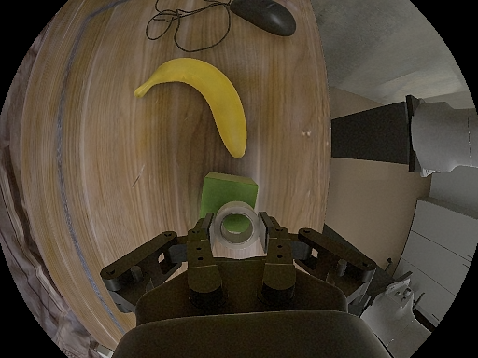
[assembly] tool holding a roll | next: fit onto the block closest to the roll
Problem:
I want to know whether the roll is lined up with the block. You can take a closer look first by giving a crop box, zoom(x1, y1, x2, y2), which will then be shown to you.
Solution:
zoom(190, 160, 330, 300)
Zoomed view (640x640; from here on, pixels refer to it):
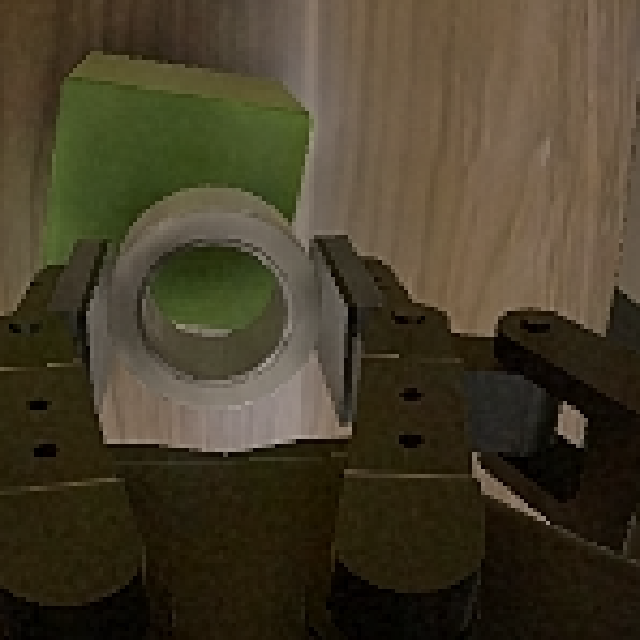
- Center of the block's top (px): (171, 214)
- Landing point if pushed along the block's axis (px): (209, 257)
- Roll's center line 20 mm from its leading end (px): (214, 309)
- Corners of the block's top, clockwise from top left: (62, 76), (316, 114), (271, 337), (36, 305)
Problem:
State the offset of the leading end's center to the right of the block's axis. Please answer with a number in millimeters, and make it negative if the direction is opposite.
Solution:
8
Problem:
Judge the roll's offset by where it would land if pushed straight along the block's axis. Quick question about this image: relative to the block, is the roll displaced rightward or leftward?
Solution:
It's displaced rightward.
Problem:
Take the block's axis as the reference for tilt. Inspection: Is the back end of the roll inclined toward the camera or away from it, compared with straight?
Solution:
The back end is inclined 6° toward the camera.
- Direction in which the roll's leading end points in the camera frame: [-0.04, -0.05, 1.00]
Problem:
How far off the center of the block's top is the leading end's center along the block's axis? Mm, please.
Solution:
Hard to tell at this size: probably 2 to 20 mm. A closer look would help.
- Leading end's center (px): (211, 277)
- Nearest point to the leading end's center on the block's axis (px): (170, 232)
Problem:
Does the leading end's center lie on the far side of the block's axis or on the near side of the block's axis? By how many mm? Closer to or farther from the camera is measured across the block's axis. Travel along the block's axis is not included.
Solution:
Far side, 10 mm
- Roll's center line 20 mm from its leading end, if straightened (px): (216, 318)
